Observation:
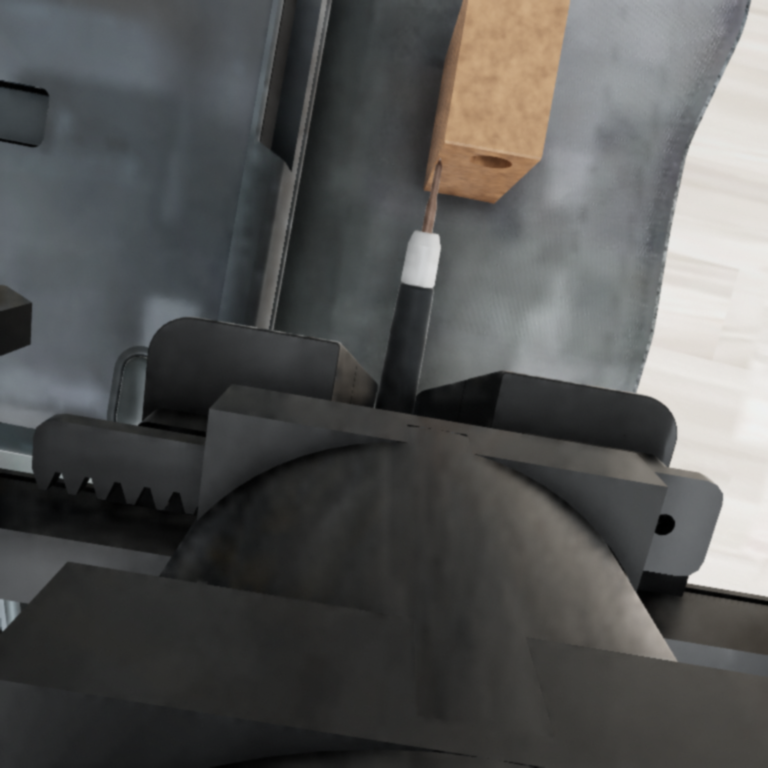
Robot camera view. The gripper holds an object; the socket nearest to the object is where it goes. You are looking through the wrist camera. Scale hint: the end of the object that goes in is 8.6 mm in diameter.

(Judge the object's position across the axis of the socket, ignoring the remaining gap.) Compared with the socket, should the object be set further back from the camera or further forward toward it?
Further forward
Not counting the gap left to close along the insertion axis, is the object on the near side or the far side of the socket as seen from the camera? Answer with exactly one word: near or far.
far
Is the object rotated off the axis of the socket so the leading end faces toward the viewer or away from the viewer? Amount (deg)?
Toward, 10°
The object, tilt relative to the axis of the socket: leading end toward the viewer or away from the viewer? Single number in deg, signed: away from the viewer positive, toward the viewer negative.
-10
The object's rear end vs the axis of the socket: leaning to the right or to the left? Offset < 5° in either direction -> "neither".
neither
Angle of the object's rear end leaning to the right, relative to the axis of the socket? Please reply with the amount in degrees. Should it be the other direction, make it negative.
-1
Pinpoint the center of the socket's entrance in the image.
(490, 162)
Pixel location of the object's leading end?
(440, 157)
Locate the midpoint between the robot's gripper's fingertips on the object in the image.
(397, 407)
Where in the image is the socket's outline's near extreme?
(492, 156)
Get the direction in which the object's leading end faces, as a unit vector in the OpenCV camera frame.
[0.17, -0.95, -0.25]
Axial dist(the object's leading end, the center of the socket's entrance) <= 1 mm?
Yes
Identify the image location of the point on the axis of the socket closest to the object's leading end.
(490, 162)
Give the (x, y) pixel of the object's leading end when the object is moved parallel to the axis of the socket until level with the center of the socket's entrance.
(440, 156)
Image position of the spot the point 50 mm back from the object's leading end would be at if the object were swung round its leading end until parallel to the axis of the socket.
(404, 372)
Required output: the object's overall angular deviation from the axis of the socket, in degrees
10°
